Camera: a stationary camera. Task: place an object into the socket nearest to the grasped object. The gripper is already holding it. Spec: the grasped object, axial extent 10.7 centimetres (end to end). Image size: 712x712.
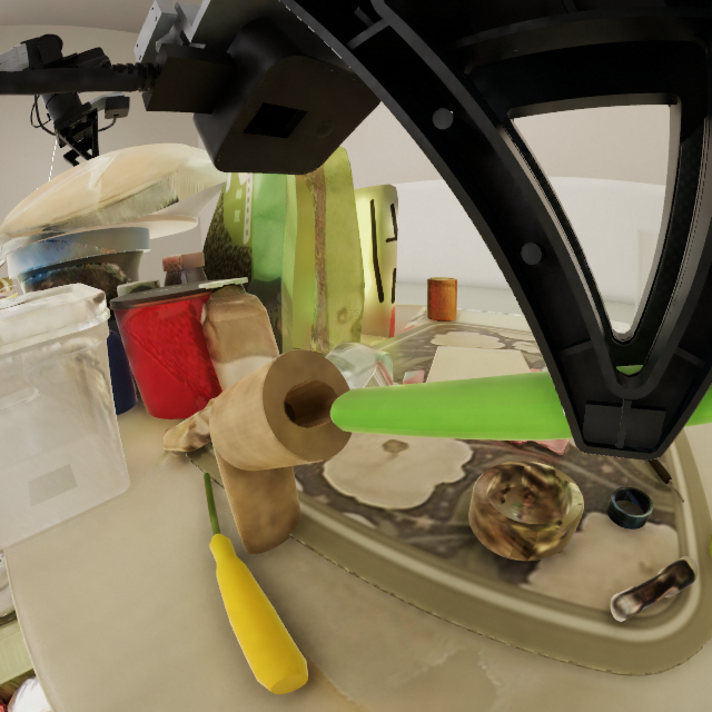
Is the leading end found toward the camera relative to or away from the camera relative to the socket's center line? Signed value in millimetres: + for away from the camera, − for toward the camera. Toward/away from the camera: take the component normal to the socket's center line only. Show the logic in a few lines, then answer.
Leading end at (346, 409), socket at (312, 403)
Gap along the axis ≈ 7.7 mm
Pushed straight in, it lands at (327, 415)
Its miss has a component of 10.3 px away from the camera
Scale that way ≈ 2.88 px/mm
Offset = 10.3 / 2.88 = 3.6 mm
Answer: 3.6

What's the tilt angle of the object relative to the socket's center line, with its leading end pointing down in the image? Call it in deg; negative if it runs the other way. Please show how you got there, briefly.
Leading end at (346, 409)
30 mm back along its center line: (454, 408)
If it were straight, that would be at (446, 375)
The difference has a component of 33.4 px down in the image
At about 4.97 px/mm, that's 33.4 / 4.97 = 6.7 mm
Its tail end leans asin(6.7 / 30) = 13° that way, so its leading end points up in the image
Answer: -13

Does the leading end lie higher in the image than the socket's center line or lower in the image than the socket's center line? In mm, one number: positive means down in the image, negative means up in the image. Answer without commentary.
4.4
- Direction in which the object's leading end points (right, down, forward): [-0.73, 0.10, 0.67]
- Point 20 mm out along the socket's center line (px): (366, 383)
